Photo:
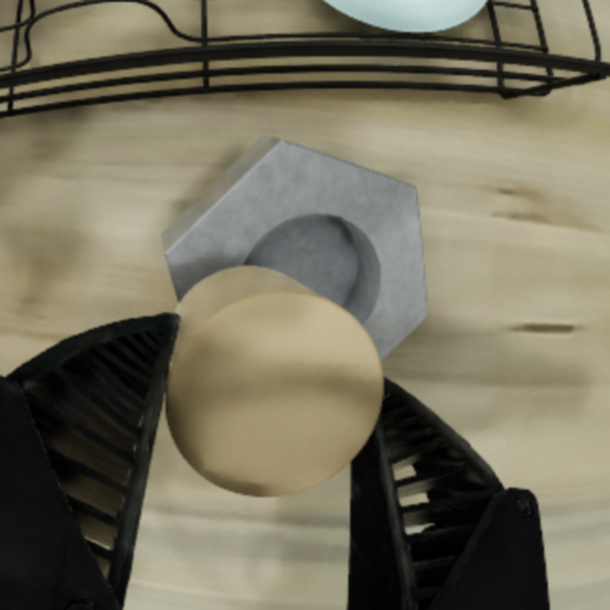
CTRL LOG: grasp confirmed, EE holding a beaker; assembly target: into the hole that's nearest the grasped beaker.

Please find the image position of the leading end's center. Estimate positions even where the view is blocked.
(246, 344)
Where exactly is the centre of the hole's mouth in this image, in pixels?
(312, 289)
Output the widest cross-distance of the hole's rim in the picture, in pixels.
152
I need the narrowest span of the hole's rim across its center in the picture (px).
133
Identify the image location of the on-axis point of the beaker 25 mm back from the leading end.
(258, 365)
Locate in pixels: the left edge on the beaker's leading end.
(166, 350)
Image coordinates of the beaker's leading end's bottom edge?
(248, 417)
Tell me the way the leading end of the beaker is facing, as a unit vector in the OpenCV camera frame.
[-0.13, -0.11, 0.98]
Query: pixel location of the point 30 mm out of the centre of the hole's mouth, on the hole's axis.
(340, 318)
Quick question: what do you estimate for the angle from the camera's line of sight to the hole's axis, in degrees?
28.2
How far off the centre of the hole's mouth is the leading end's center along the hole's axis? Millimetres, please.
18.5 mm
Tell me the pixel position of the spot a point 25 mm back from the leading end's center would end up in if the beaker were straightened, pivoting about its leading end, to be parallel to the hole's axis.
(262, 379)
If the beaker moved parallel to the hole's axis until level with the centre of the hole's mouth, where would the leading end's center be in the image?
(236, 324)
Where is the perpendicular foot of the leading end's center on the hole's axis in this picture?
(328, 306)
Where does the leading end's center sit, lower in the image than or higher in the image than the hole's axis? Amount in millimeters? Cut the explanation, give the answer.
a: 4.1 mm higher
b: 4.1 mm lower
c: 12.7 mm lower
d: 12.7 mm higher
c
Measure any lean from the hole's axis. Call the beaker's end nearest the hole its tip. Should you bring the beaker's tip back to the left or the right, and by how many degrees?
The left, 3.0°
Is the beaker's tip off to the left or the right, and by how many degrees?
The right, 3.0°
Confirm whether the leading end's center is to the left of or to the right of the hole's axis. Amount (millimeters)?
30.8 mm left
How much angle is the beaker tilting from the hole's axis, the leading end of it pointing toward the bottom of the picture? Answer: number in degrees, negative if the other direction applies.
+11.3
